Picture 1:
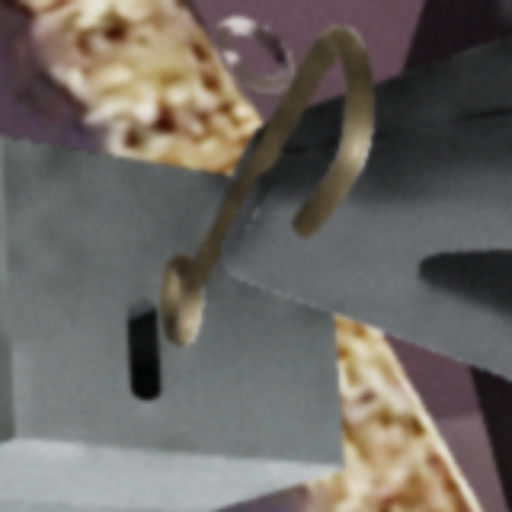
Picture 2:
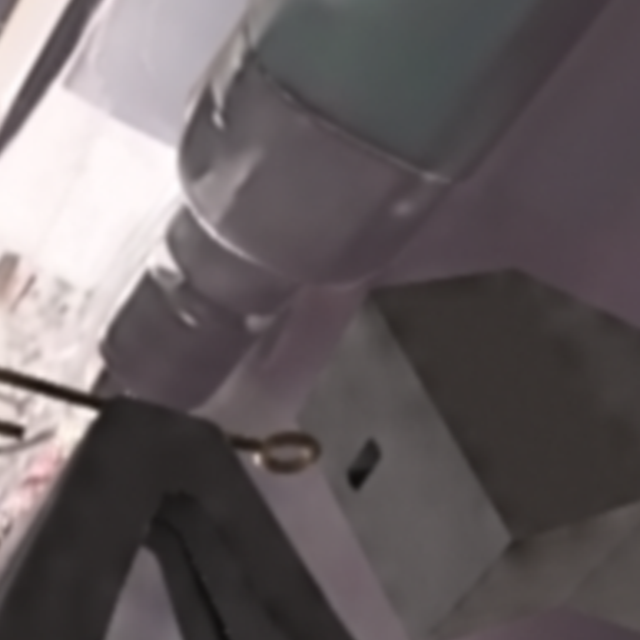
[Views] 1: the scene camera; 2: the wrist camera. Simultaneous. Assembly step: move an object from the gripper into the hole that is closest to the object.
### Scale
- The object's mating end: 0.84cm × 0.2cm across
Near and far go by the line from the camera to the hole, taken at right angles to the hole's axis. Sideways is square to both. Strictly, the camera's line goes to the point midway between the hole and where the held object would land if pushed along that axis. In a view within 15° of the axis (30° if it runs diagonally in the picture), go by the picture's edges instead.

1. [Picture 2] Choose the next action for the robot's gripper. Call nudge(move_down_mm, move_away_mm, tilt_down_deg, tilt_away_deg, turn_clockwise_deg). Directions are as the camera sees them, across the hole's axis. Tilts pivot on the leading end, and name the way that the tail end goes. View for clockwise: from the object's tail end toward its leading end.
nudge(1.9, 0.0, 21, -1, -1)
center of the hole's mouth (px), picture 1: (143, 348)
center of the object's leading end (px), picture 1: (168, 319)
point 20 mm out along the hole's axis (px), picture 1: (274, 292)
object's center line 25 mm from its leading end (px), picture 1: (250, 189)
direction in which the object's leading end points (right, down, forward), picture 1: [-0.23, 0.29, 0.93]
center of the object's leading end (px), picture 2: (317, 459)
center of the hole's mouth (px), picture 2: (363, 464)
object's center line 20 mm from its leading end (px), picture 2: (171, 426)
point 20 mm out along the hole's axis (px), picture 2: (225, 491)
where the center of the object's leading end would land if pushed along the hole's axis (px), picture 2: (360, 450)
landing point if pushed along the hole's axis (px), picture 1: (127, 337)
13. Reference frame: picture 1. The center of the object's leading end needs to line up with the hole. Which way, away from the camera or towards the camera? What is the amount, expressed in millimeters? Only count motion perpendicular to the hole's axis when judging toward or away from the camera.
1 mm away
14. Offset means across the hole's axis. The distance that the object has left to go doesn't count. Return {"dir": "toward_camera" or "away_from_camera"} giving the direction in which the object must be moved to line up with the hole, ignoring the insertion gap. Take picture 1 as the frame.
{"dir": "away_from_camera"}
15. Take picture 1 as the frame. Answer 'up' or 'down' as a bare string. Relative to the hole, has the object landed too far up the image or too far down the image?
up
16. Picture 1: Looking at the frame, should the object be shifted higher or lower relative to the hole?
Lower
